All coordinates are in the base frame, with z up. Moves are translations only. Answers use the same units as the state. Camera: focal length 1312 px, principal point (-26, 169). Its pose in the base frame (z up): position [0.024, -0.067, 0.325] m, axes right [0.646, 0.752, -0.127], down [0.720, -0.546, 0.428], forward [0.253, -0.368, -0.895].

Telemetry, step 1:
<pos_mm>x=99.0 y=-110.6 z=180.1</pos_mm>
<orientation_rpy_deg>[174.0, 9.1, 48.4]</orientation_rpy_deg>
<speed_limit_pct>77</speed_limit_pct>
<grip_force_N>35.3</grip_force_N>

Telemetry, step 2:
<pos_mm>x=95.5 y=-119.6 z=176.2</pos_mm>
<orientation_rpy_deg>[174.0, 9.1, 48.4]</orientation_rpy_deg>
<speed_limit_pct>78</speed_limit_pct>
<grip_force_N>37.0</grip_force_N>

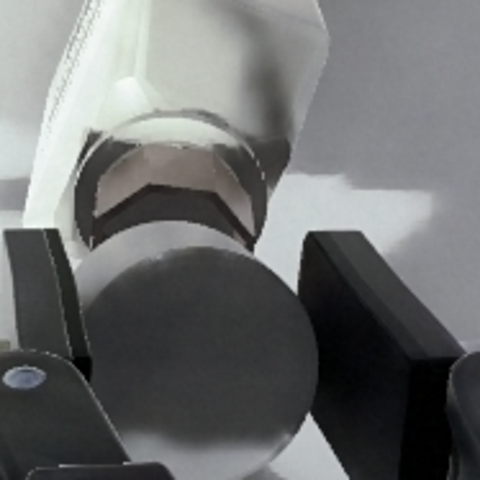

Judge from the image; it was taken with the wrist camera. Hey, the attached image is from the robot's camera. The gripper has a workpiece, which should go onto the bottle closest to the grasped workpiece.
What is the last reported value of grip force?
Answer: 37.0 N
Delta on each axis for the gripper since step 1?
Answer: x=-3.5 y=-9.0 z=-3.9
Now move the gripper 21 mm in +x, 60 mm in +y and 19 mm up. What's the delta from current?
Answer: x=21.0 y=60.0 z=19.0
